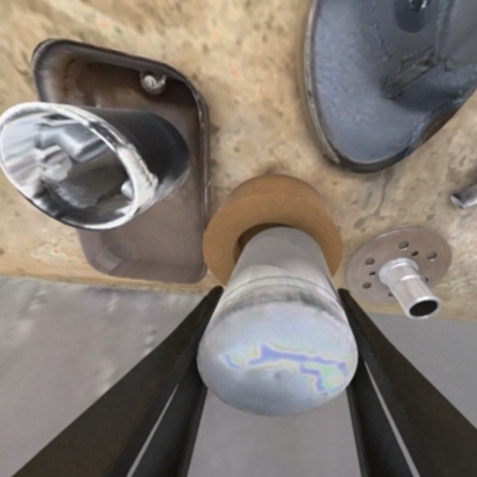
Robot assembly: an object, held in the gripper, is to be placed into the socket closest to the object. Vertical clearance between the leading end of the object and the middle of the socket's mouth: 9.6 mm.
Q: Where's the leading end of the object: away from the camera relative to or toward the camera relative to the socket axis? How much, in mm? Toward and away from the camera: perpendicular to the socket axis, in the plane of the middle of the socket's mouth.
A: Toward, 1.0 mm
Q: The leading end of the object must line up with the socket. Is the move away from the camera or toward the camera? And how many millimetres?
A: Away, 1.0 mm
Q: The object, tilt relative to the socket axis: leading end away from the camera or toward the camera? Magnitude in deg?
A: Away, 10.4°
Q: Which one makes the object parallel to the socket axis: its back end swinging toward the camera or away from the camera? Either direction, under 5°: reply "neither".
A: Away
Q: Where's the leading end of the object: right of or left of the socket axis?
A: Right
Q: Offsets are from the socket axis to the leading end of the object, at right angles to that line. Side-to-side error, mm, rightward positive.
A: 6.7 mm
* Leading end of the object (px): [282, 266]
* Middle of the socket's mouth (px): [273, 257]
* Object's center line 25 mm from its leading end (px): [281, 293]
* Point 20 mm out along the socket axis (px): [271, 279]
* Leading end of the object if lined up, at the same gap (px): [272, 267]
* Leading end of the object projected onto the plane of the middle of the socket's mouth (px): [282, 257]
